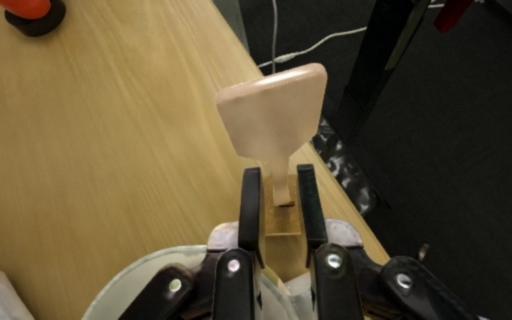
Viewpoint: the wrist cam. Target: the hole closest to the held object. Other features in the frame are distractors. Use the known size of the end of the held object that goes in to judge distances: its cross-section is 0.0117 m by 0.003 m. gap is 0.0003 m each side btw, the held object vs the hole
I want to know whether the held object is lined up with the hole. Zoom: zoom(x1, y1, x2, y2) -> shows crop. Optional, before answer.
zoom(230, 160, 330, 260)
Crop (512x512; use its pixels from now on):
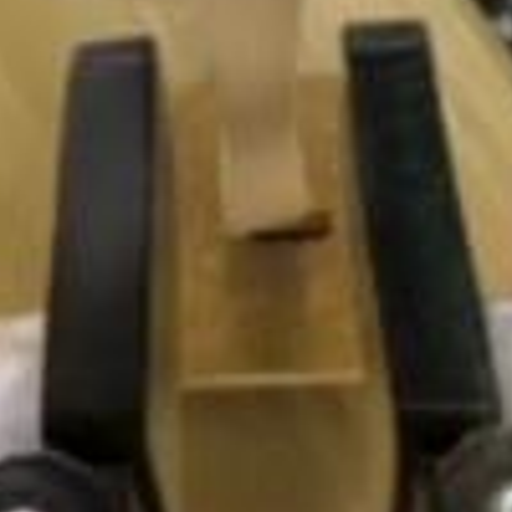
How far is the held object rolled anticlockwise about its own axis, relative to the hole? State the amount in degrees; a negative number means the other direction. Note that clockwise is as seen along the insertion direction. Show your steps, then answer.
Across its lower end, its midline runs from (229, 227) to (303, 206)
Matched to the hole, that would run from (227, 219) to (305, 215)
So it's rolled about 13° anticlockwise
Answer: +13
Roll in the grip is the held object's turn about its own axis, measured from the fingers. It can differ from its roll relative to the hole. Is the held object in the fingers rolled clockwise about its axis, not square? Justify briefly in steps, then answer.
Across its lower end, its midline runs from (229, 227) to (303, 206)
Square in the fingers, that would run from (227, 219) to (305, 215)
So it's rolled about 13° anticlockwise
Answer: no
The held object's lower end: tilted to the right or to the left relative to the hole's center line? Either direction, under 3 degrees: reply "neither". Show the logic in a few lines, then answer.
Lower end at (266, 217)
50 mm back along its center line: (259, 144)
If it were straight, that would be at (249, 141)
The difference has a component of 9.6 px to the right
At about 9.6 px/mm, that's 9.6 / 9.6 = 1.0 mm
Its rear end leans asin(1.0 / 50) = 1° that way, so its lower end points to the left
Answer: neither
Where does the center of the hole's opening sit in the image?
(287, 226)
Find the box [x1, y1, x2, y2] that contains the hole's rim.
[243, 211, 332, 241]
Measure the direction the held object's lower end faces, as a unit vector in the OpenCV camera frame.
[0.11, 0.30, 0.95]
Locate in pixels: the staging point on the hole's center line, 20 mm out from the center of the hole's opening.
(284, 202)
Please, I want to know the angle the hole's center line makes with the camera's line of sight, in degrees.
9 degrees
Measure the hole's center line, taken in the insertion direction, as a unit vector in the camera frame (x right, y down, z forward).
[0.13, 0.31, 0.94]
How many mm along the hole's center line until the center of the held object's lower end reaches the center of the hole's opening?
Can't tell exactly from nearly end-on: probably 0 to 19 mm. A side view would settle it.
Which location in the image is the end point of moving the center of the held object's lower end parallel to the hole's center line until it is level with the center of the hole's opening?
(267, 220)
